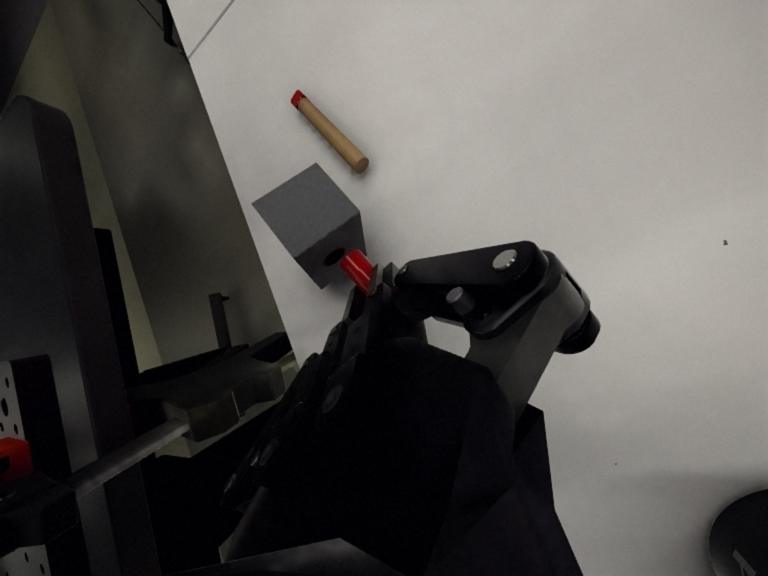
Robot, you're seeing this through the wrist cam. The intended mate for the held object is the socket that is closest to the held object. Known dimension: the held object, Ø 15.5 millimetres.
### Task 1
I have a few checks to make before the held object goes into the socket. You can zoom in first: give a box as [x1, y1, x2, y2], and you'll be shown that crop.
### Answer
[290, 210, 390, 310]
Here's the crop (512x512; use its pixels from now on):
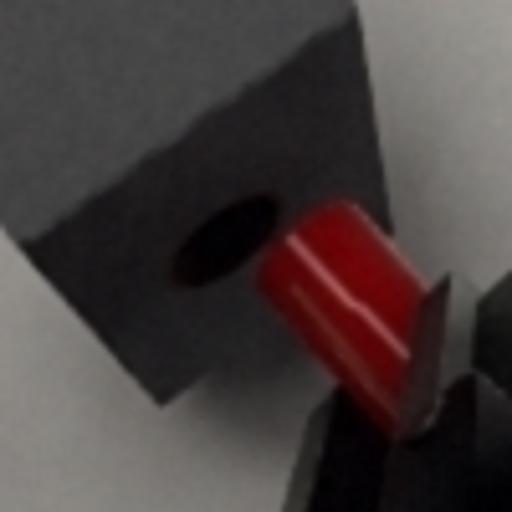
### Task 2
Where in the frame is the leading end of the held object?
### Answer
(306, 245)
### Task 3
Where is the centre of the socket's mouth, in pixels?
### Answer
(226, 243)
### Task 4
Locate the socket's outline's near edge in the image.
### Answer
(206, 221)
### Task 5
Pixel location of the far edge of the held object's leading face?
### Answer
(318, 262)
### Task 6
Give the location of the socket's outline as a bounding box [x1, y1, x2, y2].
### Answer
[171, 196, 279, 288]
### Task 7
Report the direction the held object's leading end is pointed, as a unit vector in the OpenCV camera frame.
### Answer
[-0.64, -0.75, 0.16]
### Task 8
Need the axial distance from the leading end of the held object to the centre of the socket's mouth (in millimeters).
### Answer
8.0 mm
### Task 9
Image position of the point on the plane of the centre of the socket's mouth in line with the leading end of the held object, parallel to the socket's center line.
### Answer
(267, 198)
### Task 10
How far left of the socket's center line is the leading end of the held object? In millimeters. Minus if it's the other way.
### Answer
-7.4
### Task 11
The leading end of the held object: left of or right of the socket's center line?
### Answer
right
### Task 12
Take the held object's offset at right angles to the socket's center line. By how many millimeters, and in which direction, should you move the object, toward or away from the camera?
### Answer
2.6 mm away from the camera
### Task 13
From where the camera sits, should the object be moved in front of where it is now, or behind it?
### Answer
behind
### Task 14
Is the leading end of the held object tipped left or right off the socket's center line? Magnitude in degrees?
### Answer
left, 1°
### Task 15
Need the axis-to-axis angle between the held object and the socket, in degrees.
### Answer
3°
